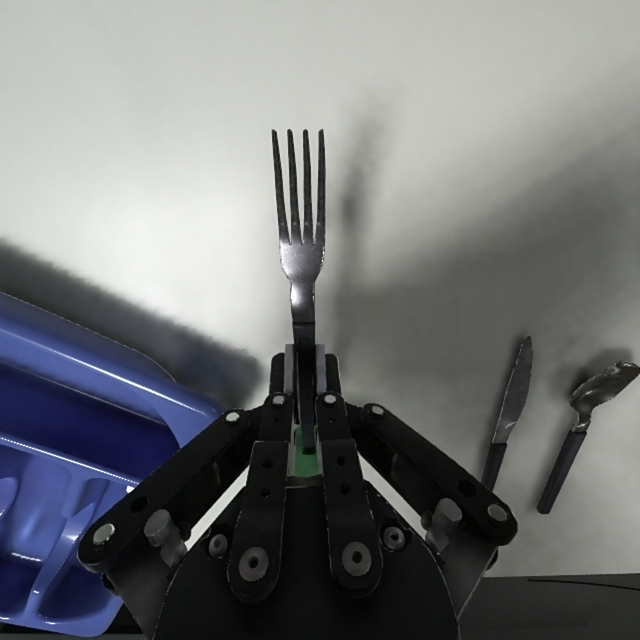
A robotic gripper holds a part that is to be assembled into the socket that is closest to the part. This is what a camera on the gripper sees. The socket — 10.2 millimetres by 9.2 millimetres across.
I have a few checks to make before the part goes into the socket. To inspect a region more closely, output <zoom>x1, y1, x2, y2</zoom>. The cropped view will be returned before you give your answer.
<zoom>250, 390, 350, 490</zoom>
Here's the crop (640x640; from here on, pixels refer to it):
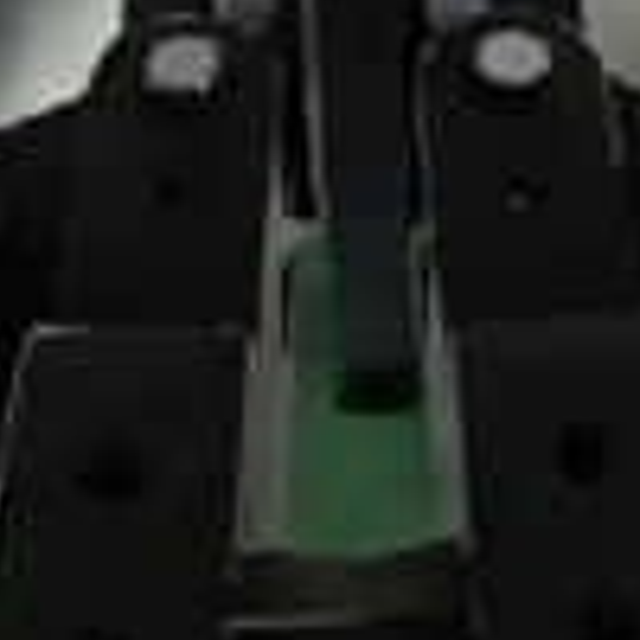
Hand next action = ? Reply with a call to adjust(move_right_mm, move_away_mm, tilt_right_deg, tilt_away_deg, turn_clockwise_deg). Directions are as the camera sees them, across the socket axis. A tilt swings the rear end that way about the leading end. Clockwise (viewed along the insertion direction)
adjust(-0.2, -3.4, 0, 12, 1)
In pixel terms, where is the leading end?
(374, 345)
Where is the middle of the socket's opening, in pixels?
(374, 382)
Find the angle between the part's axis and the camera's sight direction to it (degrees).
32°
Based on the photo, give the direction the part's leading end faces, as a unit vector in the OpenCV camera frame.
[0.00, 0.81, 0.59]
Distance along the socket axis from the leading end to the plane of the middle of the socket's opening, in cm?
0.19 cm
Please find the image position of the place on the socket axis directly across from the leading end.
(374, 369)
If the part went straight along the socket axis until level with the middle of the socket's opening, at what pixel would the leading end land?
(375, 358)
